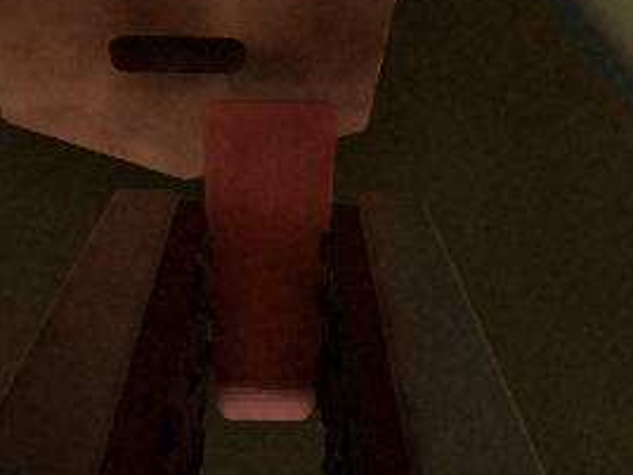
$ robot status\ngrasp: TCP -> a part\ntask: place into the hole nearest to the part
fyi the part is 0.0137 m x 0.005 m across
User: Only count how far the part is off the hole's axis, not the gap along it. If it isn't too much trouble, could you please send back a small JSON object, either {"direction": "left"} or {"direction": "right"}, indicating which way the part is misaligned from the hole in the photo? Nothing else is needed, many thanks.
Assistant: {"direction": "right"}
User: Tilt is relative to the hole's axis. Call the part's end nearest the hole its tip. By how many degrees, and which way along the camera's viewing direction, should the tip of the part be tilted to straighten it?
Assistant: 9° toward the camera
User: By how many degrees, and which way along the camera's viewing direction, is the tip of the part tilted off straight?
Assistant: 9° away from the camera
